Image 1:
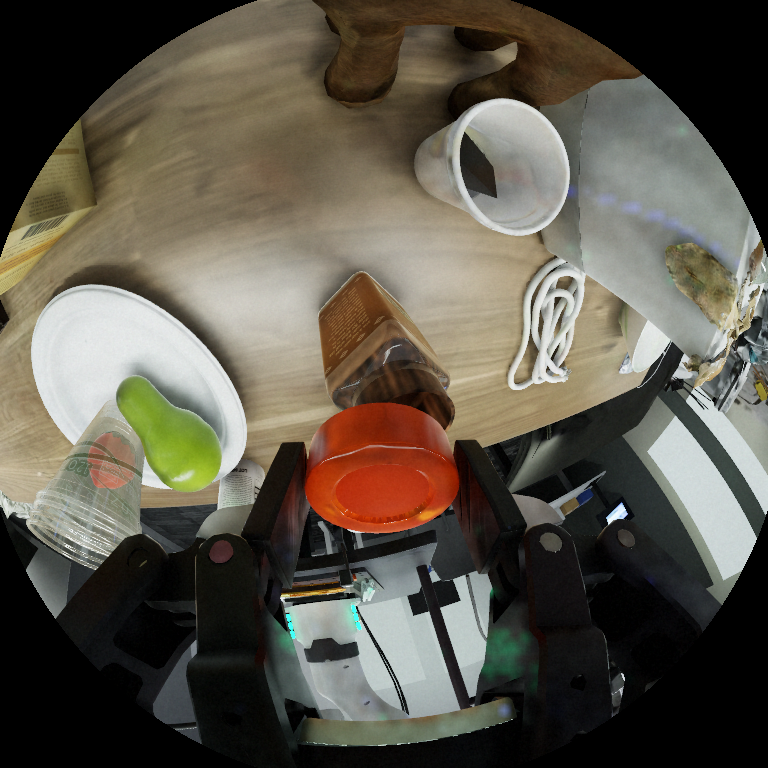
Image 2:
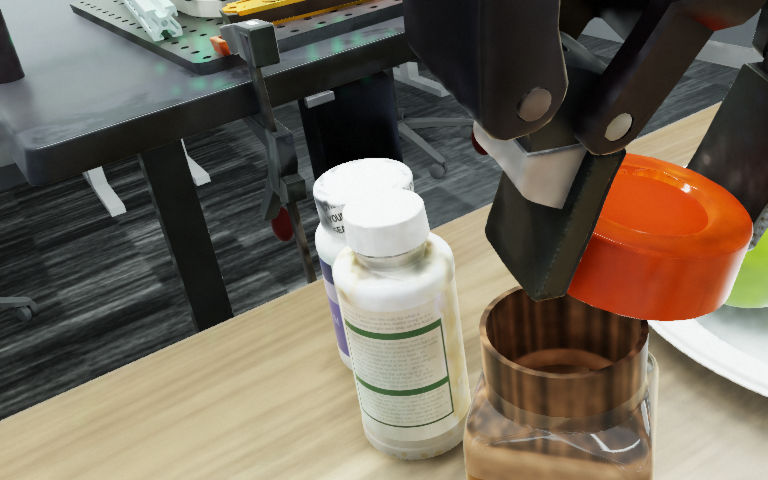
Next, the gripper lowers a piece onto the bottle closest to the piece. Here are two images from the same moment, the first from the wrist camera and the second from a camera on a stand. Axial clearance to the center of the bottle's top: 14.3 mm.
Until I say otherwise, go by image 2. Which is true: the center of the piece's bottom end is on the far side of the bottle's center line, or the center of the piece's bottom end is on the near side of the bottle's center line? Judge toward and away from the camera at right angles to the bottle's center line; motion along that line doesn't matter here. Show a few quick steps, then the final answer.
Image 2: leading end at (624, 257), bottle at (561, 323)
Image 1: leading end at (380, 459), bottle at (409, 427)
Let g be the gap along the axis, d the offset away from image 2's camera, and s the offset to the right in image 2
s ≈ 13.8 mm
In image 2 it looks 14.5 mm out along the axis: 0.79 g + 0.61 d - 0.03 s = 14.5
In image 1 it looks -12.1 mm across the axis (right is positive): -0.86 d - 0.52 s = -12.1
Solving: g = 14.5 mm, d = 5.7 mm
Final answer: far side

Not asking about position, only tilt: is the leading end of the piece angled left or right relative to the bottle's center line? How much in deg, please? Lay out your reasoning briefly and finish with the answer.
Leading end at (624, 257)
10 mm back along its center line: (637, 218)
If it were straight, that would be at (625, 217)
The difference has a component of 11.7 px right
At about 4.94 px/mm, that's 11.7 / 4.94 = 2.4 mm
Its back end leans asin(2.4 / 10) = 14° that way, so its leading end points left
Final answer: 14° left

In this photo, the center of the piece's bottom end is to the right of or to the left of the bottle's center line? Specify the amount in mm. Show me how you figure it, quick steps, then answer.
Leading end at (624, 257), bottle at (561, 323)
Gap along the axis ≈ 14.3 mm
Pushed straight on, it lands at (623, 309)
Its miss has a component of 62.6 px right
Scale that way ≈ 4.55 px/mm
Offset = 62.6 / 4.55 = 13.8 mm
Final answer: 13.8 mm right

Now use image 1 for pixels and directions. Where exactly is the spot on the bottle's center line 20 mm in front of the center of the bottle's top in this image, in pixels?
(427, 472)

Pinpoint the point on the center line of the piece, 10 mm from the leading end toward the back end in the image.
(382, 484)

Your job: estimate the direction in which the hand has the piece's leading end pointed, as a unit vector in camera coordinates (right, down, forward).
[-0.06, -0.52, 0.85]

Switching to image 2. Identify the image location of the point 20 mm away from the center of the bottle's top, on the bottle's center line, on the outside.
(558, 249)

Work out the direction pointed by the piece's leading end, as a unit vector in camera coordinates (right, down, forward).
[-0.09, 0.83, 0.55]

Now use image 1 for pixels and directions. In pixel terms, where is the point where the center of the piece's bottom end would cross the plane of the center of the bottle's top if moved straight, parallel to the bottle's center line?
(370, 426)
